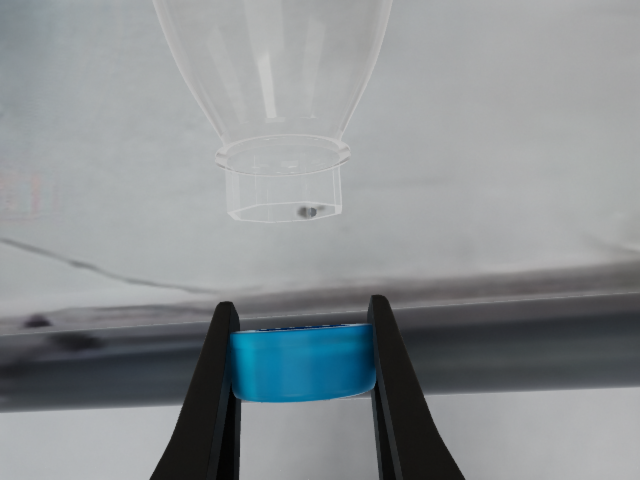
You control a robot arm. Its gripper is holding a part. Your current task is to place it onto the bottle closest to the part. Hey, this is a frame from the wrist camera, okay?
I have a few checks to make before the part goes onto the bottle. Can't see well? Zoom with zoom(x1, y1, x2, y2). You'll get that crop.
zoom(100, 100, 420, 420)
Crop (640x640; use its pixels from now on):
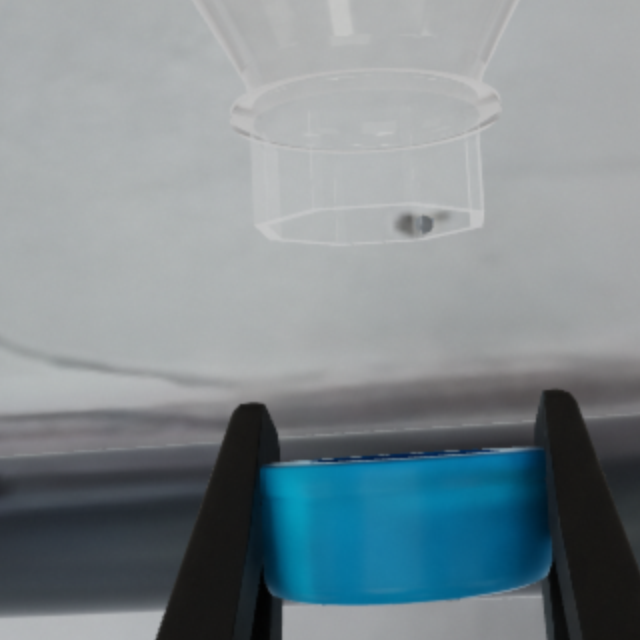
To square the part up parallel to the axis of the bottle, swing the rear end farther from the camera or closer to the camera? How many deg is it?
farther, 1°
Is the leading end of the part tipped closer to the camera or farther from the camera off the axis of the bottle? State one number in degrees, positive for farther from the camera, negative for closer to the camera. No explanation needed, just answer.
1
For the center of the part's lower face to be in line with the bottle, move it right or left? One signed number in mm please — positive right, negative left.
-2.0
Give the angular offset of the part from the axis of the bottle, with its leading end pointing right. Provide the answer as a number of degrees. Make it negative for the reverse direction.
0
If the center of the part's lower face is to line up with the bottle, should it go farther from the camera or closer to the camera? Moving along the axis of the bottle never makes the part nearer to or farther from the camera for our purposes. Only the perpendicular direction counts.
closer
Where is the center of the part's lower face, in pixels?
(402, 455)
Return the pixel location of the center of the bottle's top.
(372, 226)
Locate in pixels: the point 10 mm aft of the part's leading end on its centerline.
(407, 545)
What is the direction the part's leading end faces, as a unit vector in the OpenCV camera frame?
[-0.06, -0.99, 0.13]
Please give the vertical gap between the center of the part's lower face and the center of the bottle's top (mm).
26.2 mm
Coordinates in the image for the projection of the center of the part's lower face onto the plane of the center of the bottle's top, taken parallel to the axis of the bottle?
(390, 229)
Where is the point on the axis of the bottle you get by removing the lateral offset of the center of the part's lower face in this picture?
(385, 457)
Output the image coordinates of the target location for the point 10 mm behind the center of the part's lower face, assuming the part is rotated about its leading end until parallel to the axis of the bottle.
(407, 545)
